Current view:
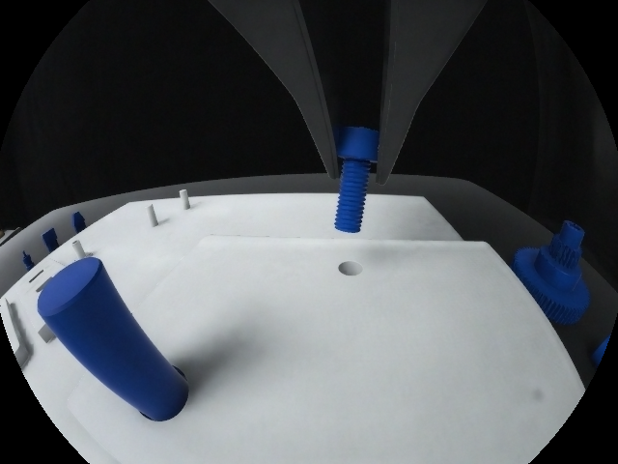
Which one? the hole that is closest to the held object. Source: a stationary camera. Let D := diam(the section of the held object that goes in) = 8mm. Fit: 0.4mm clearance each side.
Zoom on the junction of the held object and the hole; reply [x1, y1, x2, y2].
[230, 100, 470, 340]
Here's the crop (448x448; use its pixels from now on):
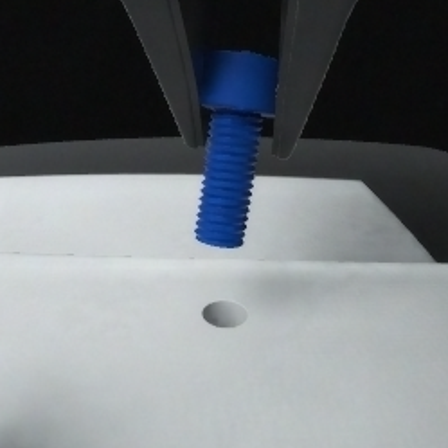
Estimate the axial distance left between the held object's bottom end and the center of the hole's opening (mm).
20.5
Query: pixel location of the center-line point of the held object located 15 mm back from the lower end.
[233, 145]
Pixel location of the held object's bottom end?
[218, 240]
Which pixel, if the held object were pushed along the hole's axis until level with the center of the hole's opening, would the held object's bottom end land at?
[213, 340]
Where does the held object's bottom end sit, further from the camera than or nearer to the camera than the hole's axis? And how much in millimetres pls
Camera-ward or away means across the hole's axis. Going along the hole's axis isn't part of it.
8.5 mm nearer
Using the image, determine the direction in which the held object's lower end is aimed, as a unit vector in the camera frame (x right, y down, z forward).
[-0.11, 0.95, 0.29]
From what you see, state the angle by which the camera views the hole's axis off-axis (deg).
53
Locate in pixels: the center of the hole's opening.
[225, 313]
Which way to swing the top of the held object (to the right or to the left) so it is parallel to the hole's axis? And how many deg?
7° left
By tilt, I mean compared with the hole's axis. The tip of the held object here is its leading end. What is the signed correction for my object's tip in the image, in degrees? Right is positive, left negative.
7°
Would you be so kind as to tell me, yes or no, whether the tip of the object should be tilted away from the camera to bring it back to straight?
Yes
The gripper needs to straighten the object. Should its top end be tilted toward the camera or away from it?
toward
